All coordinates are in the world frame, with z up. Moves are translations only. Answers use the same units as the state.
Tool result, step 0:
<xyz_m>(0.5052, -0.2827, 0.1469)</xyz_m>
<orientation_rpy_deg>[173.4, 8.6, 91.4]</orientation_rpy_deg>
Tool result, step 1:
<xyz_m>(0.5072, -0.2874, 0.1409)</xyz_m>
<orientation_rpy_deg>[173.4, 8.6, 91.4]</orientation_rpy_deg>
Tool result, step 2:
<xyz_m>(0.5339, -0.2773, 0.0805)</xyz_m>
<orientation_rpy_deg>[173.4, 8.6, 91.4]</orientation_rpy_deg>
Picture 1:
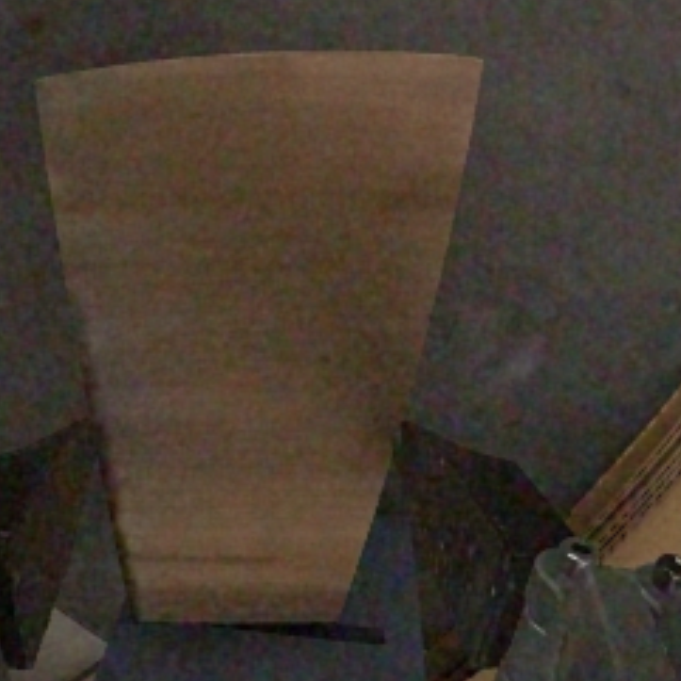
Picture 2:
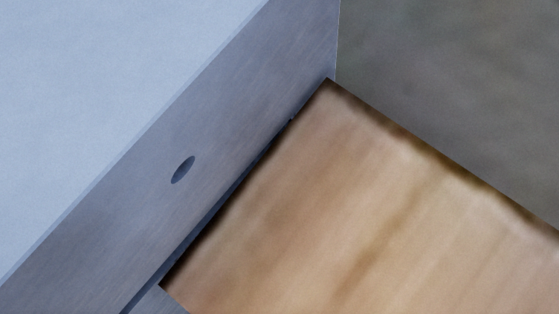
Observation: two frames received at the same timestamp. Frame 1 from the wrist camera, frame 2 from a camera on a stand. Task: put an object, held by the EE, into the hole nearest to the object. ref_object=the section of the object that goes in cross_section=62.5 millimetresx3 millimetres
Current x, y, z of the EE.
(0.5339, -0.2773, 0.0805)
